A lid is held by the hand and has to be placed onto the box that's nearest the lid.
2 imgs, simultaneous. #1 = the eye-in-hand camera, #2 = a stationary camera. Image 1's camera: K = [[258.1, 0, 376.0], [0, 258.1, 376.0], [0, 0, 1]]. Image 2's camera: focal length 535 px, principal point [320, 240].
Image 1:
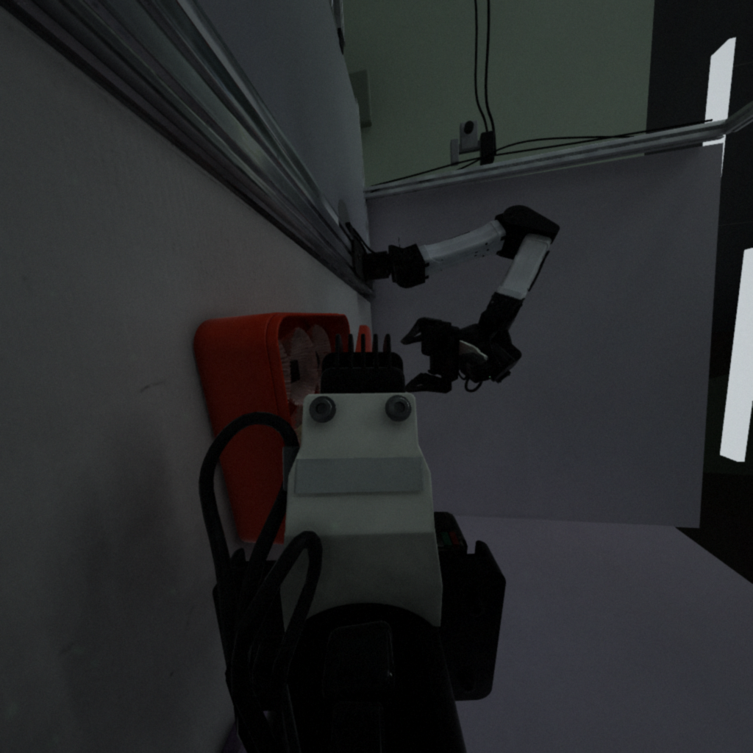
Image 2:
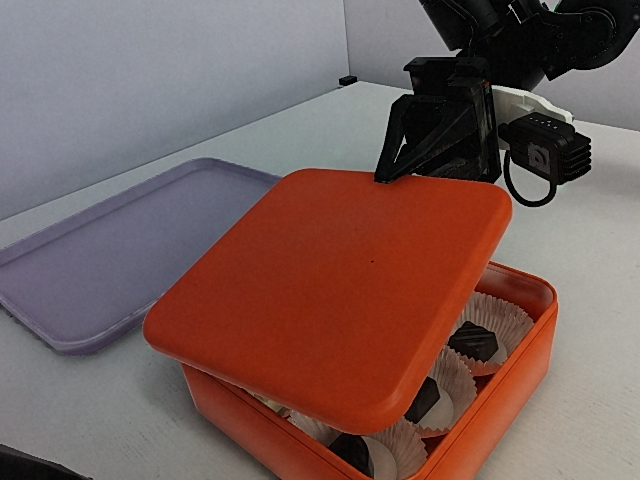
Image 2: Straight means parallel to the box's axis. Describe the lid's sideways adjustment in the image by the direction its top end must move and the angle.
Right, 10°
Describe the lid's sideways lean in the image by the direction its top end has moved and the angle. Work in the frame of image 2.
Left, 10°
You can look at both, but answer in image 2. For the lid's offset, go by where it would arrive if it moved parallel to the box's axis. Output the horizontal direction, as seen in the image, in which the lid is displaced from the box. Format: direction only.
left
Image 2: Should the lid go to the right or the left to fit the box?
It should go to the right.
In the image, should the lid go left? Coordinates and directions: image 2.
No
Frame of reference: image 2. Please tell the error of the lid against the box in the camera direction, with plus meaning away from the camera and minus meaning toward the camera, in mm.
+15.8 mm
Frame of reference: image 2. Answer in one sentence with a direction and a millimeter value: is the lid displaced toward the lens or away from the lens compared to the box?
It is displaced 15.8 mm away from the lens.
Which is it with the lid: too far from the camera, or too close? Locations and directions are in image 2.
Too far from the camera, 15.8 mm.
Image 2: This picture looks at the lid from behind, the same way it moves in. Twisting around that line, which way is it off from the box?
Counterclockwise.
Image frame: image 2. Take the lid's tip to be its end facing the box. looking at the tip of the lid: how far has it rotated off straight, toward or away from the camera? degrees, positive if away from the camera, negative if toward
+5°
